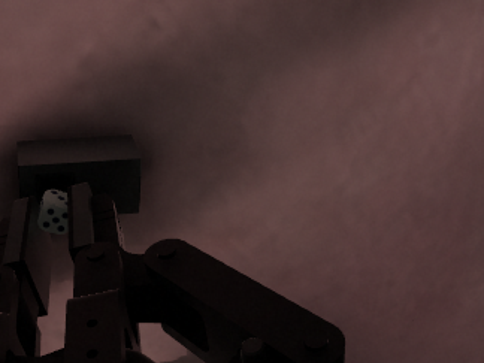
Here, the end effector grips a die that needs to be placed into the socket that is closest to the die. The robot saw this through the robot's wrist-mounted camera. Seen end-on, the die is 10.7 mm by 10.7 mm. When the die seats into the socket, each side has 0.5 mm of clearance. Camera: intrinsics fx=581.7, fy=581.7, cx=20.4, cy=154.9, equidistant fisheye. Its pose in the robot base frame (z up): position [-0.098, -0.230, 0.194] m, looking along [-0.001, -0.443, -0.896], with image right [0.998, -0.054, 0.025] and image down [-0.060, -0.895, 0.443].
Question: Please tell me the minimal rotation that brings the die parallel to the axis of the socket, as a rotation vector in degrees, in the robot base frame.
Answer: [2, 6, 0]
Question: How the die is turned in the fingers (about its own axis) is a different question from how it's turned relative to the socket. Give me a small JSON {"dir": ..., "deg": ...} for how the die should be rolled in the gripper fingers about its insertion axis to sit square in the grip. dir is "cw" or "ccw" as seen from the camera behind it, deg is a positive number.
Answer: {"dir": "ccw", "deg": 33}
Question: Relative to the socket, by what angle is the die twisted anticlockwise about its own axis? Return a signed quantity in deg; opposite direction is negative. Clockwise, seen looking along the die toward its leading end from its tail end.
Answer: -18
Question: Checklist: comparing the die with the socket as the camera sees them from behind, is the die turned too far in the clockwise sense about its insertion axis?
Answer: Yes
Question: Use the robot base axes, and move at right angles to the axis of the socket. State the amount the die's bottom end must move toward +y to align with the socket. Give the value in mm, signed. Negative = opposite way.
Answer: 0.3
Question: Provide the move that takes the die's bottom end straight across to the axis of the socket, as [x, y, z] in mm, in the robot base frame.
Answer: [0.1, 0.3, 0.0]
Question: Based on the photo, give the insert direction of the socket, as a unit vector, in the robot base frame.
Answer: [0.00, 0.00, -1.00]
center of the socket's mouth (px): (55, 190)
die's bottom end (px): (57, 203)
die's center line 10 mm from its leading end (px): (55, 219)
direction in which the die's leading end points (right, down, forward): [0.09, -0.42, 0.90]
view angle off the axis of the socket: 30°
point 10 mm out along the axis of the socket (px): (57, 205)
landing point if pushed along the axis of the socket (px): (55, 191)
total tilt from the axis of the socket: 7°
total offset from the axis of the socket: 0.3 mm
